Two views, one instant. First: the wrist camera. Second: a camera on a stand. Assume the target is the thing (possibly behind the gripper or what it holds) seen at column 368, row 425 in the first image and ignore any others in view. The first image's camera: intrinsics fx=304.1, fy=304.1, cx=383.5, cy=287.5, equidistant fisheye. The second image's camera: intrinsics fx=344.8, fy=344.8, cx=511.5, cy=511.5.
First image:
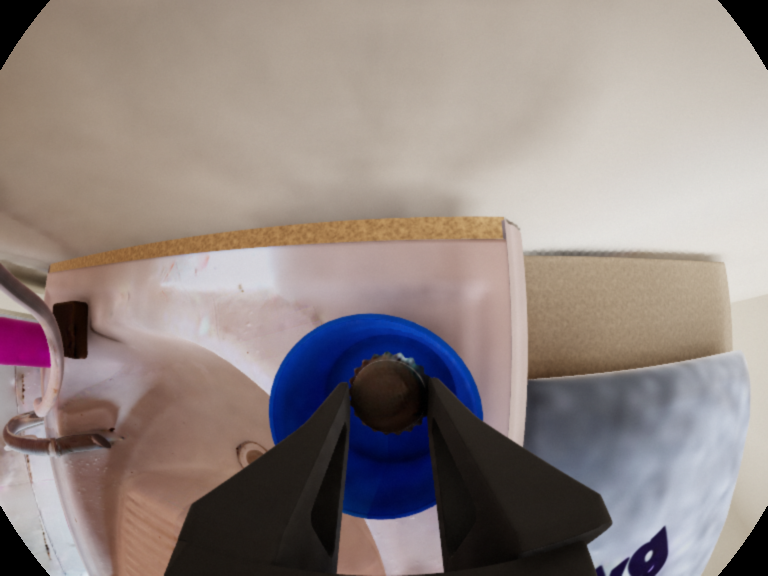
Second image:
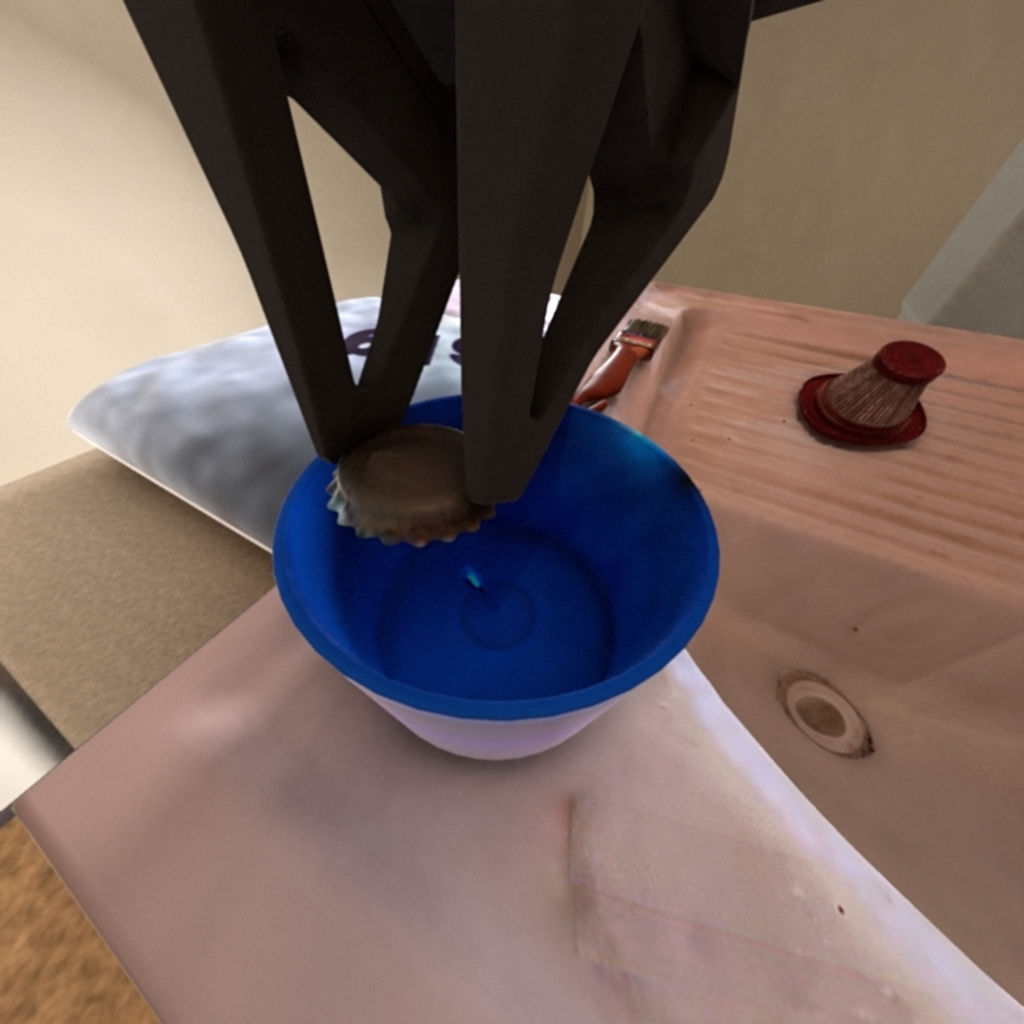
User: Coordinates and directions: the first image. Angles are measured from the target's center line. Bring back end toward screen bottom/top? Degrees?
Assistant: Toward screen top, 4°
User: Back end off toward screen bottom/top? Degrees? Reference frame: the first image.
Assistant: Toward screen bottom, 4°
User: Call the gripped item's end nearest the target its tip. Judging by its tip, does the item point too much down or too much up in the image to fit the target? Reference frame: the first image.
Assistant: up
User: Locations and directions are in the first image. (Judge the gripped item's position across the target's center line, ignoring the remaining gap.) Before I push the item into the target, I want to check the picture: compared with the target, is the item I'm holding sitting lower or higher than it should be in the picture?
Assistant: higher
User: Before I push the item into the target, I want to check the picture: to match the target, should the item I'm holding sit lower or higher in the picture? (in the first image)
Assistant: lower
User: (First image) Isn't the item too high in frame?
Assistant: Yes
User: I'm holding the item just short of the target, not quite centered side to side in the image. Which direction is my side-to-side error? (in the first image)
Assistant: Rightward.
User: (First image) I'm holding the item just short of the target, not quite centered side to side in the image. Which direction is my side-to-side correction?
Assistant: Leftward.
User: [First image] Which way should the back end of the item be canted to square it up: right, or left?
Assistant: It should be canted right.
